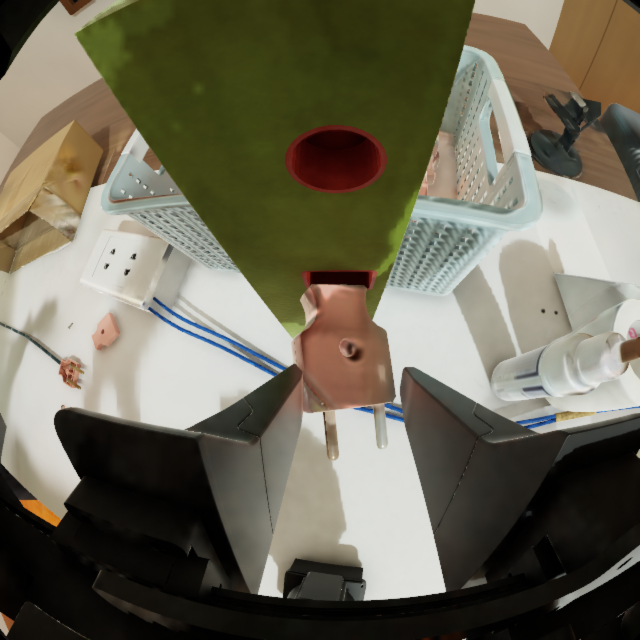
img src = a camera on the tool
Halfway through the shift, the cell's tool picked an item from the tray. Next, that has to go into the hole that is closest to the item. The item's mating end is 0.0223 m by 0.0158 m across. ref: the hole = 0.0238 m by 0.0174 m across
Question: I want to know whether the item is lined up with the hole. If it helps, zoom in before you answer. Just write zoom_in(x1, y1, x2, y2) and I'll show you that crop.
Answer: zoom_in(180, 170, 460, 450)
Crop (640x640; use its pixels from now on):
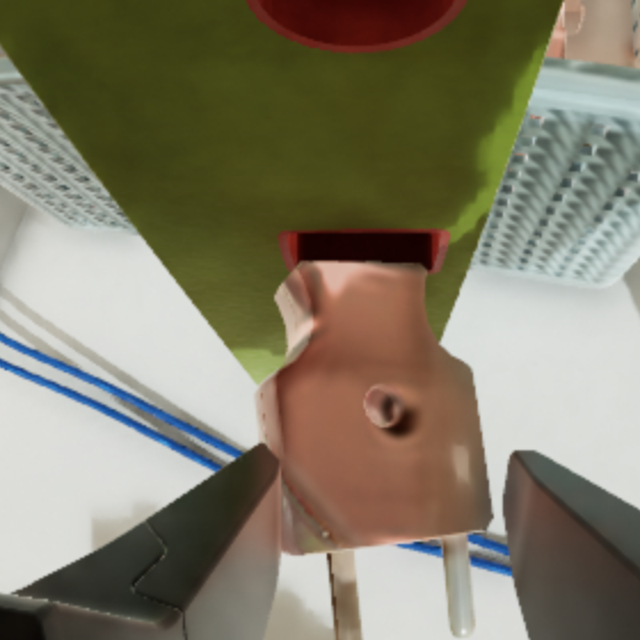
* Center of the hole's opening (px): [364, 253]
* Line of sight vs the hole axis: 68°
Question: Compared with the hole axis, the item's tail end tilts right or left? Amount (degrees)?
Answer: Right, 7°
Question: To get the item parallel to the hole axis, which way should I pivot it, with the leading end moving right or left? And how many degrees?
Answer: Right, 7°
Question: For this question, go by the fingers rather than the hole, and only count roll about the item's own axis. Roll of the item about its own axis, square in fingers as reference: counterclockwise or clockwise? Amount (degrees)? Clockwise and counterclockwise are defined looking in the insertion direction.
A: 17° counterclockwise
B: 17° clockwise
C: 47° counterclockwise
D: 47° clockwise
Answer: B
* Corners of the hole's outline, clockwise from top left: [284, 233], [442, 231], [432, 271], [295, 272]
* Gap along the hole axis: 3.7 mm
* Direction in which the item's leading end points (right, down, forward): [-0.11, -0.96, 0.26]
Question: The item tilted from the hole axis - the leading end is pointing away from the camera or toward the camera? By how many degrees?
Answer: 0°
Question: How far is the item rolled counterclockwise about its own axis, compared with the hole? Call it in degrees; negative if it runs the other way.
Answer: -20
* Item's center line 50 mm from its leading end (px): [386, 594]
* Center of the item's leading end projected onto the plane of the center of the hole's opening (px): [347, 253]
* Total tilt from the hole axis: 7°
